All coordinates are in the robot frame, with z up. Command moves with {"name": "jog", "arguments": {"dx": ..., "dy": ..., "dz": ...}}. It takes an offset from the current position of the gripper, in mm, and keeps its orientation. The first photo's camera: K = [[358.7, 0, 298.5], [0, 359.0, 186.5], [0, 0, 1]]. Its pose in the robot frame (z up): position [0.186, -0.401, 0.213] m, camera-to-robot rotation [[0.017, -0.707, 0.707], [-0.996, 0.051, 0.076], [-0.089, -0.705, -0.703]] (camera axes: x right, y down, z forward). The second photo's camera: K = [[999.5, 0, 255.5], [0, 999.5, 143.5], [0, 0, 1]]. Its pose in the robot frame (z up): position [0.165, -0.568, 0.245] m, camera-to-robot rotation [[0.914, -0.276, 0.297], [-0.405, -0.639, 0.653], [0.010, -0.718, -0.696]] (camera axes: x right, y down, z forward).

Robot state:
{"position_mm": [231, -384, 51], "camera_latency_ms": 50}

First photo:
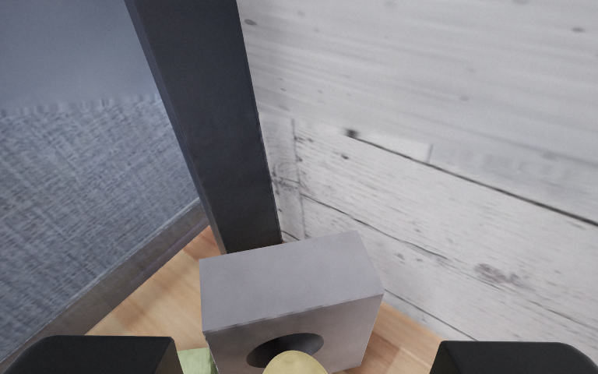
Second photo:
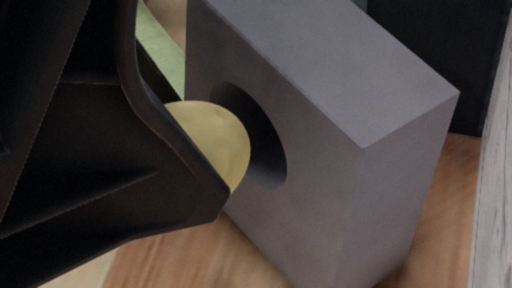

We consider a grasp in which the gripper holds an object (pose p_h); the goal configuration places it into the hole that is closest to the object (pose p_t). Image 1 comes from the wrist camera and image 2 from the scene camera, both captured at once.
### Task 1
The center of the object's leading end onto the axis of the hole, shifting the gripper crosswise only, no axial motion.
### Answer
{"name": "jog", "arguments": {"dx": 0, "dy": 0, "dz": -4}}
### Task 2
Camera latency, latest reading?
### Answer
50 ms
